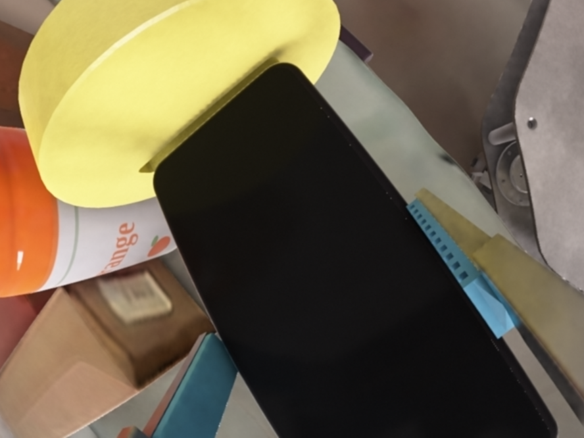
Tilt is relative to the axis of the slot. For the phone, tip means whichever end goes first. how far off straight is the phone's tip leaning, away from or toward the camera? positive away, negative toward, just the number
+14°

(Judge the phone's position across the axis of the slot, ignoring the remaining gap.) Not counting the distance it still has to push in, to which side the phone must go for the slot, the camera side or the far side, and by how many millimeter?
To the far side, 9.0 mm.

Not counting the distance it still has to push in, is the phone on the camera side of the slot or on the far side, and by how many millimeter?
On the camera side, 9.0 mm.

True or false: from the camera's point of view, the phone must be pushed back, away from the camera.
True

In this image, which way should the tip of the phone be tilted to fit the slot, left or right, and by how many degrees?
Left, 3 degrees

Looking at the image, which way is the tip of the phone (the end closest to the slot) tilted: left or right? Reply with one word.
right

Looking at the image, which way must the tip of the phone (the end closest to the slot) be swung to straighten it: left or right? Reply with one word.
left

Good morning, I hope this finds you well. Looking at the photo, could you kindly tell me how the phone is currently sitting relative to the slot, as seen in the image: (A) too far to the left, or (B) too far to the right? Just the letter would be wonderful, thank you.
B
